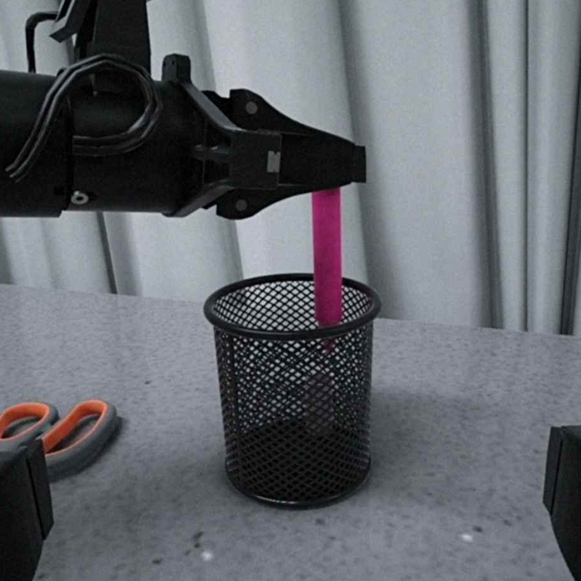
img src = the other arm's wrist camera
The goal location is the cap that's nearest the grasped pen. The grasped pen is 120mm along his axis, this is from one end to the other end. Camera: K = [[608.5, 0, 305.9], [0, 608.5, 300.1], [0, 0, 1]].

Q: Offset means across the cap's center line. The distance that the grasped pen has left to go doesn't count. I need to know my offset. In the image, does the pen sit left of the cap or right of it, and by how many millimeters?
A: Right of it, 6.7 mm
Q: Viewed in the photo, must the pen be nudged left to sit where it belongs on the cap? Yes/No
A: Yes
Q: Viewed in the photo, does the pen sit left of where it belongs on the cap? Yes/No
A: No
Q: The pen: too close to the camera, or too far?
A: Too close
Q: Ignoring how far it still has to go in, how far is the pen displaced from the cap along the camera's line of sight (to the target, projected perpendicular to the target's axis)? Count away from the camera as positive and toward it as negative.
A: -4.2 mm
